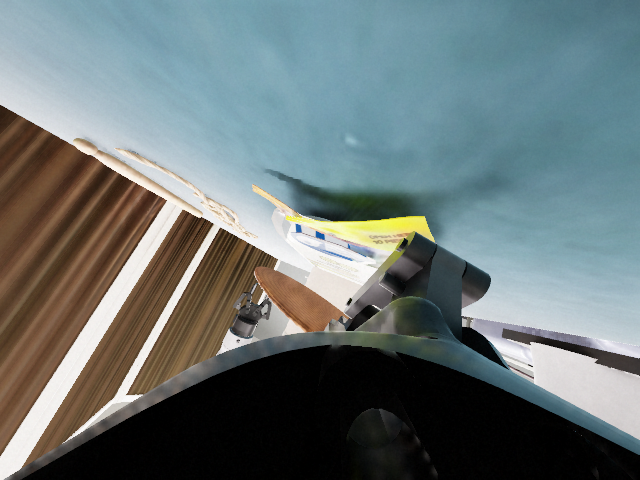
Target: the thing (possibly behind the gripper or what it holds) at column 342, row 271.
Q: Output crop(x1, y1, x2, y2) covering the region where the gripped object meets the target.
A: crop(220, 170, 500, 450)
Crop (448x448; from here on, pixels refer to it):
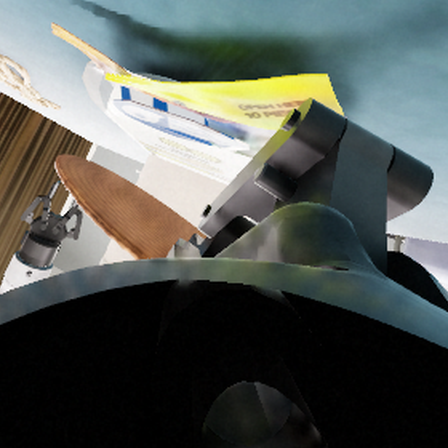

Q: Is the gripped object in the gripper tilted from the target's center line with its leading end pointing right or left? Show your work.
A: Leading end at [168, 225]
10 mm back along its center line: [159, 238]
If it were straight, that would be at [162, 240]
The difference has a component of 3.4 px left
At about 1.62 px/mm, that's 3.4 / 1.62 = 2.1 mm
Its tail end leans asin(2.1 / 10) = 12° that way, so its leading end points right
Final answer: Right

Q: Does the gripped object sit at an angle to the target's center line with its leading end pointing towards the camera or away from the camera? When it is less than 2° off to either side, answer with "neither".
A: Towards

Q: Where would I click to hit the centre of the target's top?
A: [195, 161]

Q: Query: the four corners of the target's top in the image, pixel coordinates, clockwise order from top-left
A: [82, 95], [322, 184], [251, 194], [146, 153]

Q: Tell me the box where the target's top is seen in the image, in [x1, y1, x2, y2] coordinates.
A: [82, 95, 322, 194]

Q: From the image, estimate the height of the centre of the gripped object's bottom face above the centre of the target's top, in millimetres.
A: 44.2

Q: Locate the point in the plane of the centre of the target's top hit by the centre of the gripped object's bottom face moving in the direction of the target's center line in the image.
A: [193, 159]
